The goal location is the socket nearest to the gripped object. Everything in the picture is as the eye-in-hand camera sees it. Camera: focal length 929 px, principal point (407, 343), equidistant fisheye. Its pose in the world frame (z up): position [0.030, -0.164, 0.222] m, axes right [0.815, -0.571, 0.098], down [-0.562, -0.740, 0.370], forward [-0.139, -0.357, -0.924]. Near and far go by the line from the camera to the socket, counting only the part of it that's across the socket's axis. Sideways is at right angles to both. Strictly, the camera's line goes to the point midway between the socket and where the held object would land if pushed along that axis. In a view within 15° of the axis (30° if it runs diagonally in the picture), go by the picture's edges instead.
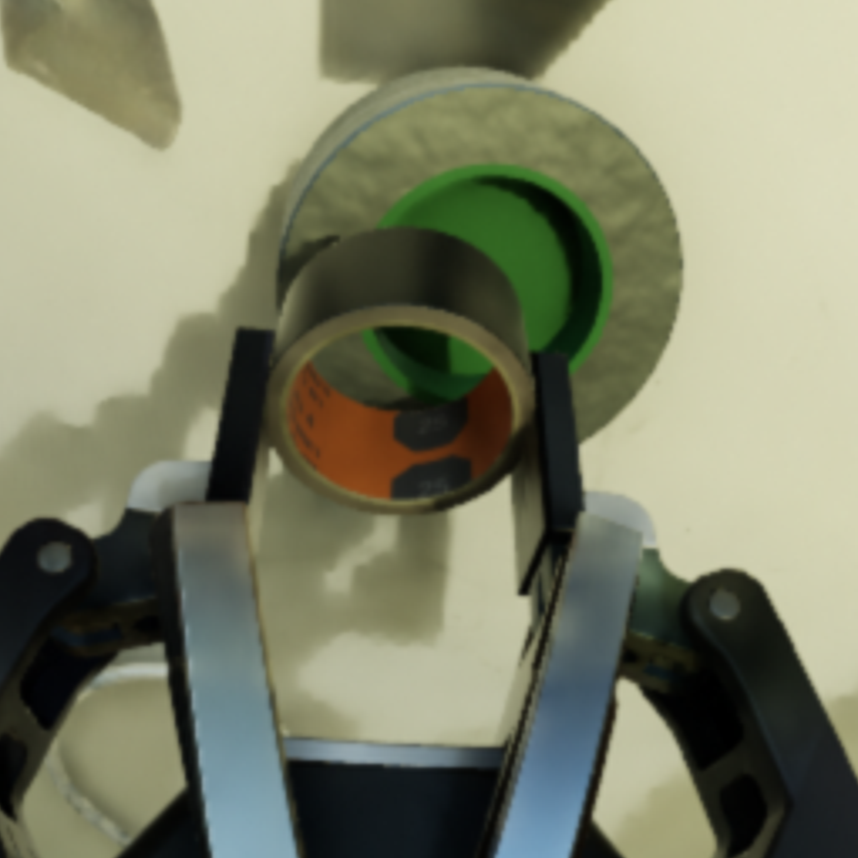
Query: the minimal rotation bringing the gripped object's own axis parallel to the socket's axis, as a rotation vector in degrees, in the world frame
[-8, 13, 0]

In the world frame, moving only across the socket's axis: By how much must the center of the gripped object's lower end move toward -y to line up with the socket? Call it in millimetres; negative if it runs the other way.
+11.4

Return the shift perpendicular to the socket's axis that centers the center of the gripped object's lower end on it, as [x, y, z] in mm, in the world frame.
[16.5, -11.4, 0.0]

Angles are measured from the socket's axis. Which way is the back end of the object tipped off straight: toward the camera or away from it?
The back end is tipped away from the camera.

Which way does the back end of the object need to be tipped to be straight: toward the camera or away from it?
The back end needs to be tipped toward the camera.

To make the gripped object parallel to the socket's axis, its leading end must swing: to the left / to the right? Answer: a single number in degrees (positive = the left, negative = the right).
+11

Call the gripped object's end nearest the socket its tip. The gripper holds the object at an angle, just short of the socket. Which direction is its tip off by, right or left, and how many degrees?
Right, 11 degrees

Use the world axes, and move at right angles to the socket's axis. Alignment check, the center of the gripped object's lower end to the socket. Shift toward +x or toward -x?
+x

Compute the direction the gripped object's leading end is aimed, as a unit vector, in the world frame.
[0.22, 0.13, -0.97]
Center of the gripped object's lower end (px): (402, 333)
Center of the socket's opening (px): (487, 293)
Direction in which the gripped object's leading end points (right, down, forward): [0.01, -0.58, 0.81]
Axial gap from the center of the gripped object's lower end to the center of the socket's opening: 21.0 mm
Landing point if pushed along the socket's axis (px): (393, 297)
